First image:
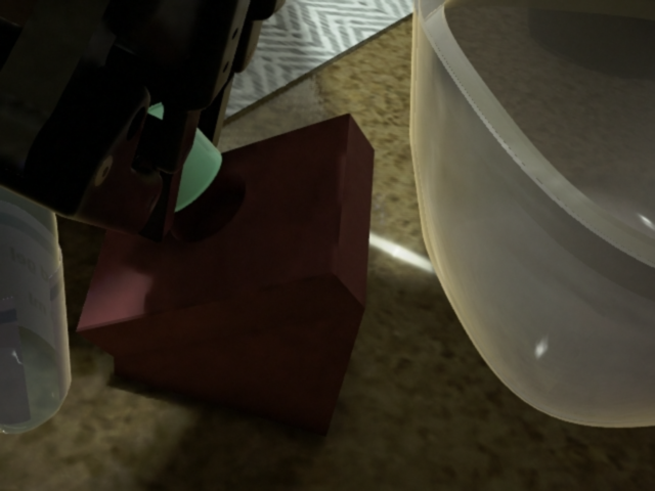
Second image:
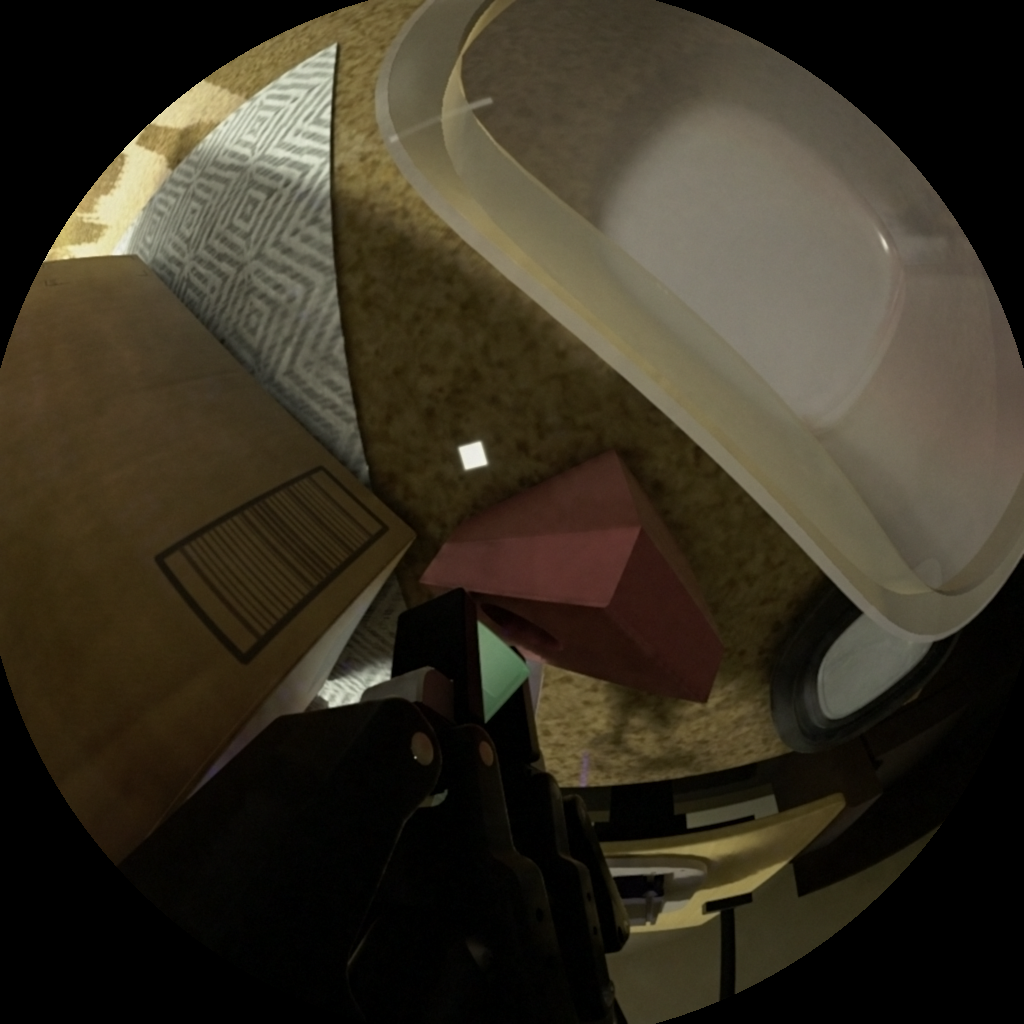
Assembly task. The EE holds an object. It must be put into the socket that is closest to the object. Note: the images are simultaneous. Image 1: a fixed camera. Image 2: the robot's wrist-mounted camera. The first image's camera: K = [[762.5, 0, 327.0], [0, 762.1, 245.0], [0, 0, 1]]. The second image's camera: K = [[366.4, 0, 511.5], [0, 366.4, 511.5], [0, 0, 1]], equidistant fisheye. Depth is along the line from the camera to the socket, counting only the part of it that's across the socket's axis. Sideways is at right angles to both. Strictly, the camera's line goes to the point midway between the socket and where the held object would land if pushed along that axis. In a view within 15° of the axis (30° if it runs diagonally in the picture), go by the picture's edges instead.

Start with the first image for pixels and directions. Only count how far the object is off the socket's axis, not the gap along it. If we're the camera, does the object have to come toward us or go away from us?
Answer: toward us
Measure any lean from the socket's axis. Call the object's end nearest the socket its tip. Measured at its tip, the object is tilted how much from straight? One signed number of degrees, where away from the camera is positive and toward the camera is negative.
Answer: -13°
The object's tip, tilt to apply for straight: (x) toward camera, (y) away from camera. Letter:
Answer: y
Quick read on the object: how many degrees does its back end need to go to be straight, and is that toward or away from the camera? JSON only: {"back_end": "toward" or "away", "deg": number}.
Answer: {"back_end": "toward", "deg": 13}
